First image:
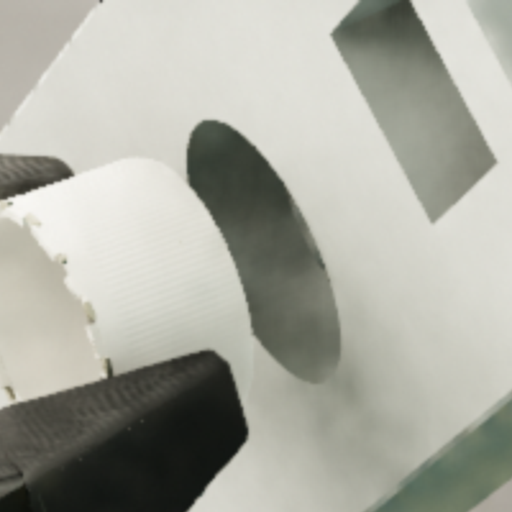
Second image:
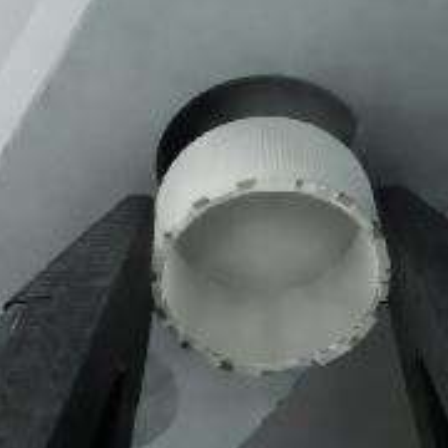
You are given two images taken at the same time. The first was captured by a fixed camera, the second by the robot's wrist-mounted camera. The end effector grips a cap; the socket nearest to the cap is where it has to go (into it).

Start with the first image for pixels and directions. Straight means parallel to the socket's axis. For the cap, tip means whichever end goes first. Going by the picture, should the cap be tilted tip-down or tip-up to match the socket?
tip-up
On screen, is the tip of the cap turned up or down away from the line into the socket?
down
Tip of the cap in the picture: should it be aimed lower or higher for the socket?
higher
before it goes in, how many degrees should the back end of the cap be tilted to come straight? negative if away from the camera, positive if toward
-4°
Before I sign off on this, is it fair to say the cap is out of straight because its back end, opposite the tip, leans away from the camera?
No
